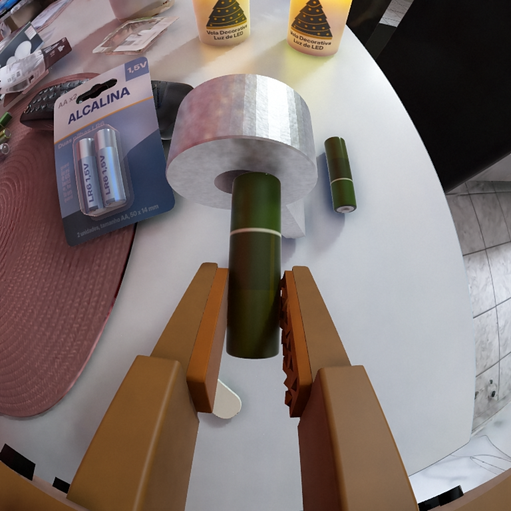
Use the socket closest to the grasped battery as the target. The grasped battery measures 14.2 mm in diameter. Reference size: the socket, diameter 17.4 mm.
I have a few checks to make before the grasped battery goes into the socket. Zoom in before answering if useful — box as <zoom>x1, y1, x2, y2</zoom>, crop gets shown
<zoom>90, 50, 400, 360</zoom>
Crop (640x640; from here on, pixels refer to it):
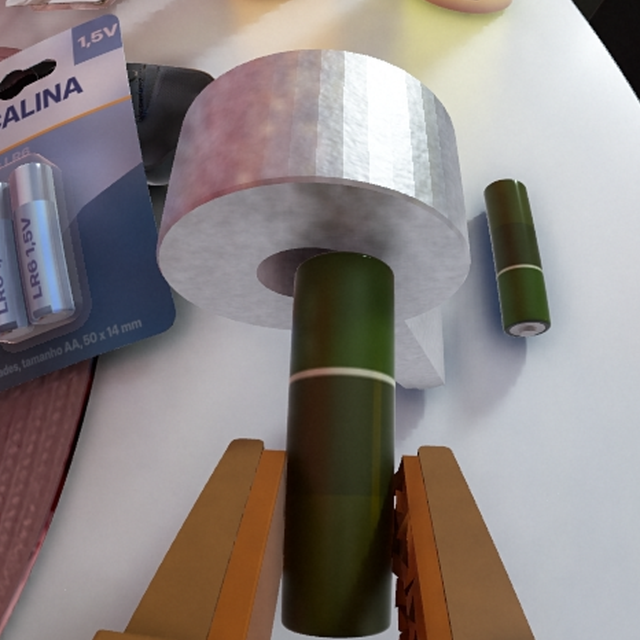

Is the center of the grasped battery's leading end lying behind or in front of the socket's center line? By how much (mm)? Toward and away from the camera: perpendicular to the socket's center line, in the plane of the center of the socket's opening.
5.4 mm in front

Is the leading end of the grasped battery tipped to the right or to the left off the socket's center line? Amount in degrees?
1° right

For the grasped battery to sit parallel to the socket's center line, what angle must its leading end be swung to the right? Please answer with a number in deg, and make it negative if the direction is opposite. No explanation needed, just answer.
-1

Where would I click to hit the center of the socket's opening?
(312, 275)

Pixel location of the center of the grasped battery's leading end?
(344, 264)

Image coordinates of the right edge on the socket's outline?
(369, 277)

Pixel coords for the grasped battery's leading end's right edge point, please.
(390, 266)

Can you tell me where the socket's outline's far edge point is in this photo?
(313, 299)

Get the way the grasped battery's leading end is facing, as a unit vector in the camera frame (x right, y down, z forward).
[0.02, -0.98, 0.18]

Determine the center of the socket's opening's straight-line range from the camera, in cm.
8.1 cm

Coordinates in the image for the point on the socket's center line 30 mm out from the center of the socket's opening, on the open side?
(307, 471)

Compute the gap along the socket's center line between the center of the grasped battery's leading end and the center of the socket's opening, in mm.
0.8

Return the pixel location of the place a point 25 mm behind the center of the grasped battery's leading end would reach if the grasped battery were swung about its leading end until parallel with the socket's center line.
(343, 435)

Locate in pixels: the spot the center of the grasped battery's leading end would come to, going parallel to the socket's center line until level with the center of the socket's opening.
(345, 259)
